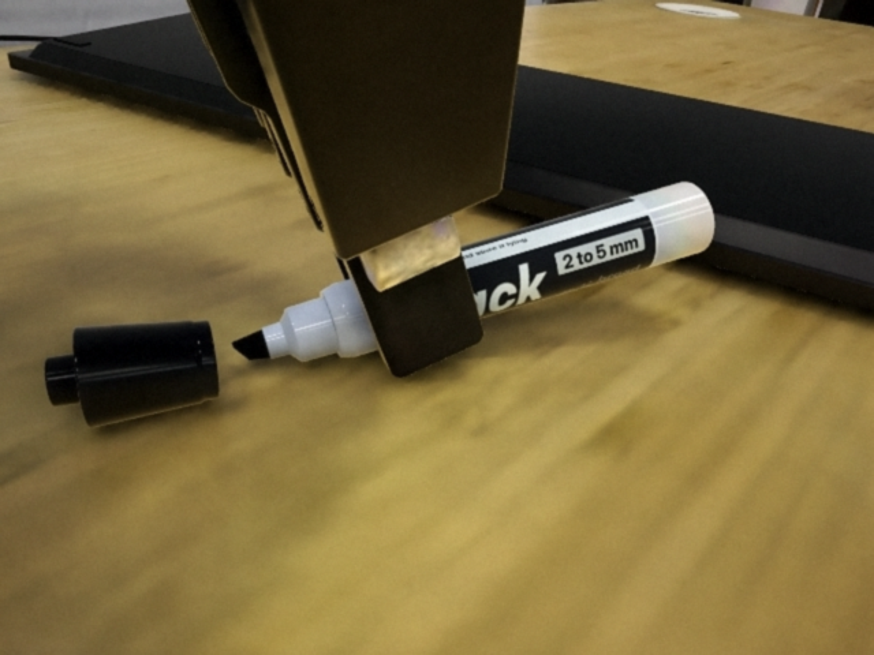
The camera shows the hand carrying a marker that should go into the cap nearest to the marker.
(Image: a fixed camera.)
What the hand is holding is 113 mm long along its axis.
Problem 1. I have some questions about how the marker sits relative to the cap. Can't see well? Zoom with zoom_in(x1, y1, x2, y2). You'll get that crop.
zoom_in(140, 240, 360, 460)
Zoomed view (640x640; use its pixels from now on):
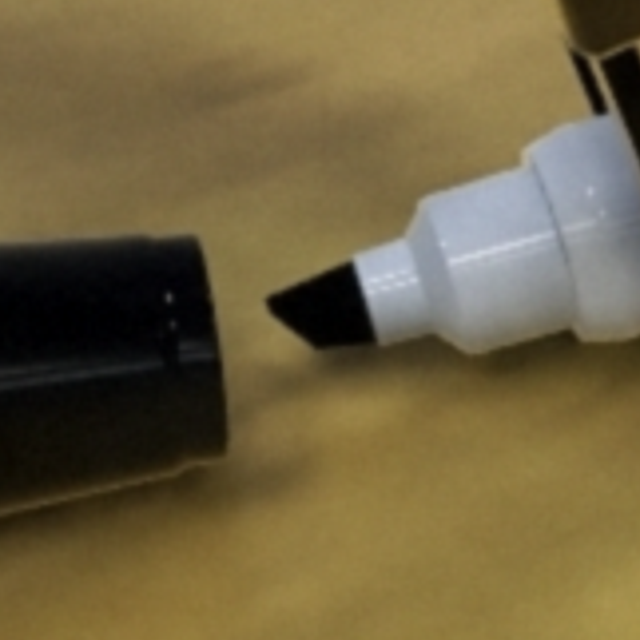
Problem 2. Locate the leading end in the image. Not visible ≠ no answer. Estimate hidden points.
[270, 319]
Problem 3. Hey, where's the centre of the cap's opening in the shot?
[212, 346]
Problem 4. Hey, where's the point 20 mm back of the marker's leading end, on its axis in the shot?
[539, 240]
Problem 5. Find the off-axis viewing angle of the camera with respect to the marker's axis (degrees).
88°
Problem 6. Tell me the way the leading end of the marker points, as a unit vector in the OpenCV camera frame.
[-0.93, 0.29, -0.24]
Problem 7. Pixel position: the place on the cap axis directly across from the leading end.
[286, 335]
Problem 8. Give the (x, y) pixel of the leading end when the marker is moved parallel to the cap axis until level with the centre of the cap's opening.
[201, 329]
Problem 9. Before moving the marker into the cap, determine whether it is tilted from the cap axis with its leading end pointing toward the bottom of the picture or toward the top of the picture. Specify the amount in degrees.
down, 9°
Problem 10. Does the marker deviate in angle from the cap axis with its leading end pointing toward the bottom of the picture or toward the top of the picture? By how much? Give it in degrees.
down, 9°
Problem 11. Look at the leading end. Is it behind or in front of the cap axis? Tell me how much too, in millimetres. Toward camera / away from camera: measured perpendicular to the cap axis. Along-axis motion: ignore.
Hard to tell from this view: probably between 6 mm behind and 25 mm behind. I'd look again from closer, or from another side.
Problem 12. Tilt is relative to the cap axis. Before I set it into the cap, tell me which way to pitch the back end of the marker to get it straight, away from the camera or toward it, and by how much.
Away from the camera by 7°
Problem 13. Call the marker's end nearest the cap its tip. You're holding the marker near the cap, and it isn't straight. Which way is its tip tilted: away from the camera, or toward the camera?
away
